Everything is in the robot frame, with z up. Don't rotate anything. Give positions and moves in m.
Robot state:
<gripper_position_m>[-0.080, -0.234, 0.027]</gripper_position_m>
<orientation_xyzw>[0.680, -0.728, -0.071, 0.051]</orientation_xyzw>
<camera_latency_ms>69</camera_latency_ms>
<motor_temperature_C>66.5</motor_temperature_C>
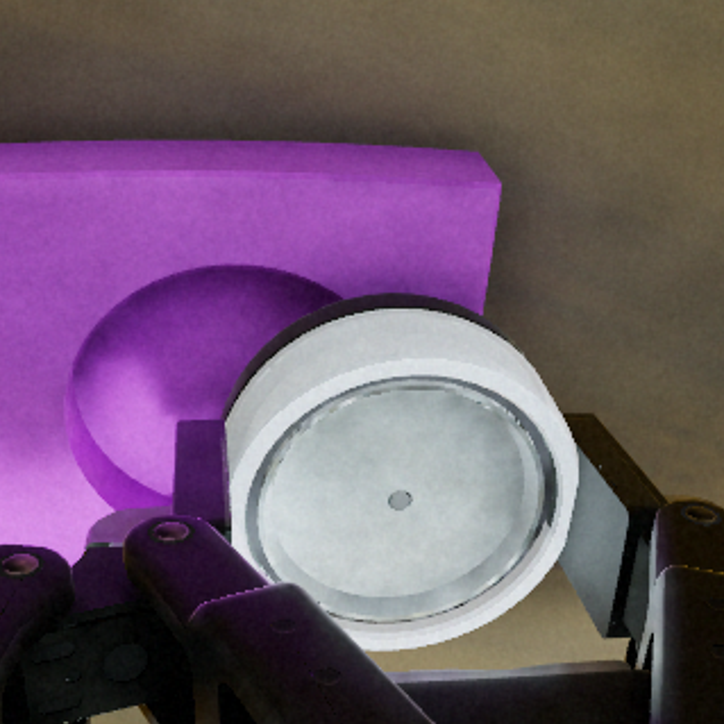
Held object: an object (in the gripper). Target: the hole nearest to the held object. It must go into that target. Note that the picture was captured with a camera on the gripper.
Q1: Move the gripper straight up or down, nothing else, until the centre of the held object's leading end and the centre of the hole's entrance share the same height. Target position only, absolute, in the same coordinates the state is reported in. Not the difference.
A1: [-0.080, -0.234, 0.020]
